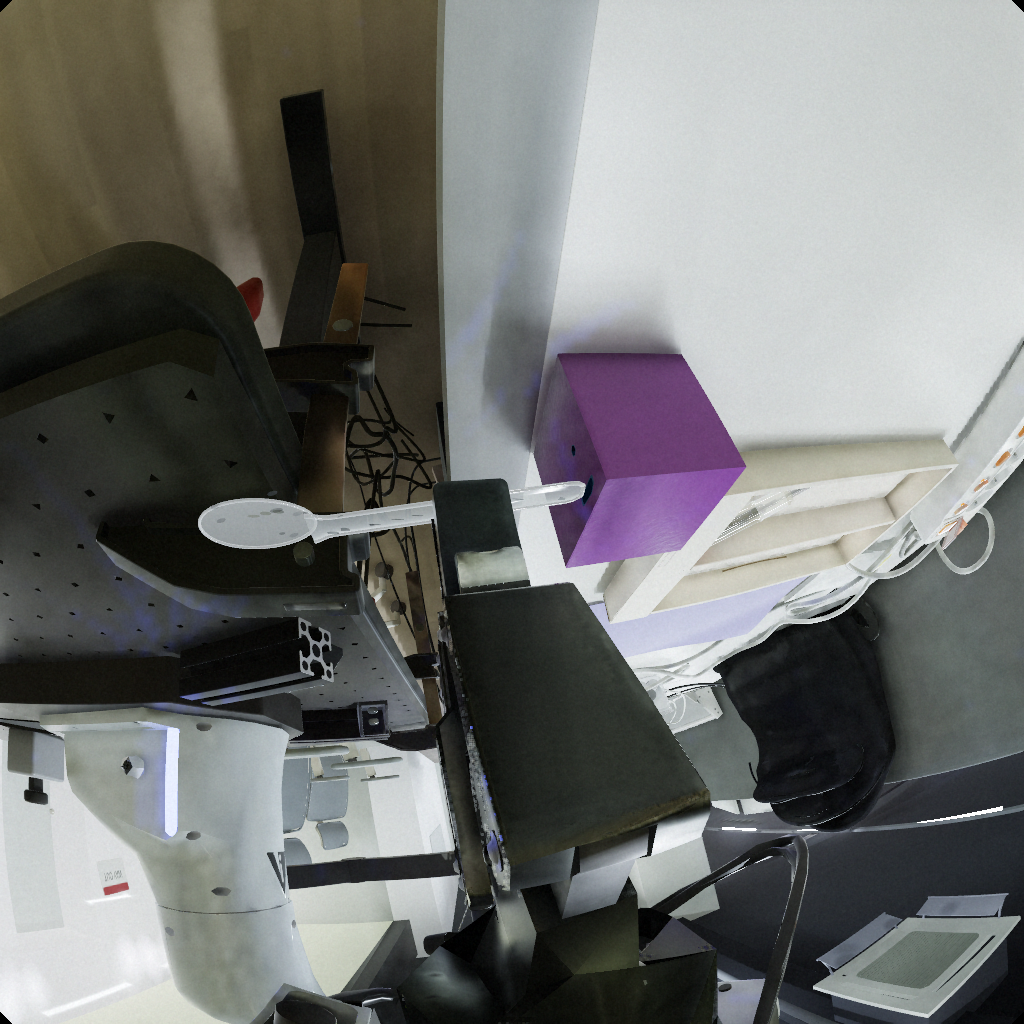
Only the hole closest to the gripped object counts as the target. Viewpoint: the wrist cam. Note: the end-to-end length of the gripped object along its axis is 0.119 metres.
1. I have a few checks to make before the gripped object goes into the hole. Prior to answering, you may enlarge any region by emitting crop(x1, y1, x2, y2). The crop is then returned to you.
crop(510, 430, 630, 550)
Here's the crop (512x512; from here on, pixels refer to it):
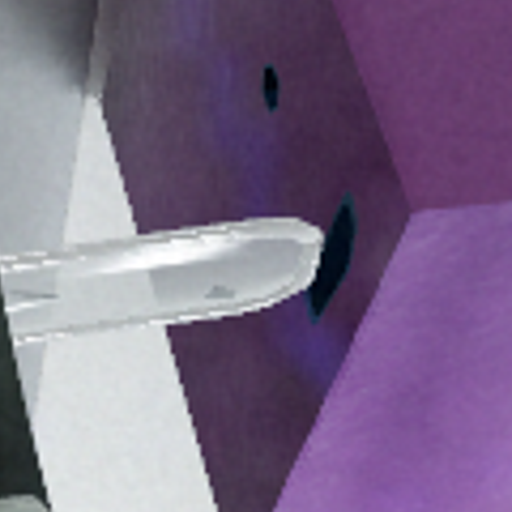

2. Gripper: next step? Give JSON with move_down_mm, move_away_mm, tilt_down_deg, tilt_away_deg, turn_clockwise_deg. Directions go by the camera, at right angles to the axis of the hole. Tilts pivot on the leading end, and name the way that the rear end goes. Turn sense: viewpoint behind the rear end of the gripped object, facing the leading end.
{"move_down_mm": 0.3, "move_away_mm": 3.6, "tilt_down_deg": -1, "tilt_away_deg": 1, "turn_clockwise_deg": 0}

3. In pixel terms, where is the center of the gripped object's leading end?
(314, 263)

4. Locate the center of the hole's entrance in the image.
(332, 265)

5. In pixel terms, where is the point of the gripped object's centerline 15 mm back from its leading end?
(119, 285)

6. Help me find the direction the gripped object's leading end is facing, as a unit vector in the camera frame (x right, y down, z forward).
[0.97, -0.12, 0.22]

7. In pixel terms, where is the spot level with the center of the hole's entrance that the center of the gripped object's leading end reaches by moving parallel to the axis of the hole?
(349, 259)

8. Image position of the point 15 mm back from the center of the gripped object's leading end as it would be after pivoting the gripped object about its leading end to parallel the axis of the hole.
(118, 283)
